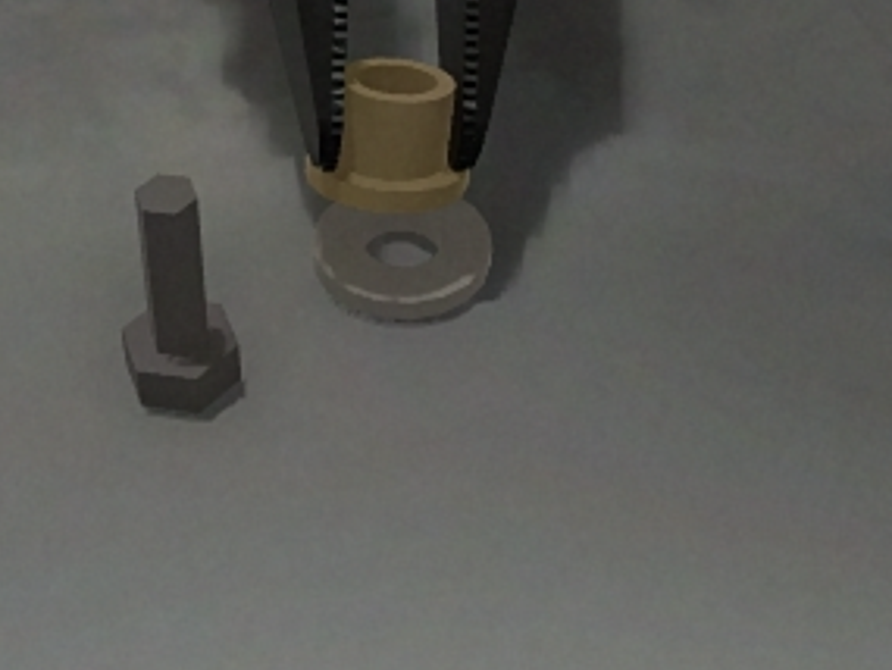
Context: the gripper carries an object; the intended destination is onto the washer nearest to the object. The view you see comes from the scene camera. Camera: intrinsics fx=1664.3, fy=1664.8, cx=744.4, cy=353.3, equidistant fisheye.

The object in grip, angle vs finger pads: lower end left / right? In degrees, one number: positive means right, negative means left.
0

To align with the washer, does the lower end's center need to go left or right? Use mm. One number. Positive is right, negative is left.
1.5

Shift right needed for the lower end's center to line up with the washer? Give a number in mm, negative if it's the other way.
1.5

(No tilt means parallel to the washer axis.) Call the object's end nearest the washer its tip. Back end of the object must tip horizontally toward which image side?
Left

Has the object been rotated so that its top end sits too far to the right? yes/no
yes

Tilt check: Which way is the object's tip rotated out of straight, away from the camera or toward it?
The tip is rotated 15° toward the camera.

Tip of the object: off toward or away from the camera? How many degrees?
Toward, 15°
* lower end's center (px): (386, 177)
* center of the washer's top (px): (402, 239)
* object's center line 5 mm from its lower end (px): (391, 123)
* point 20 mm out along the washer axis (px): (410, 53)
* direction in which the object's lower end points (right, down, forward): [-0.18, 0.86, 0.48]
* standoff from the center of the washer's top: 7.0 mm
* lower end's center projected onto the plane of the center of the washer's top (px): (384, 239)
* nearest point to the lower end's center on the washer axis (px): (404, 178)
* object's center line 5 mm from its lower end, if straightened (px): (388, 131)
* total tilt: 16°
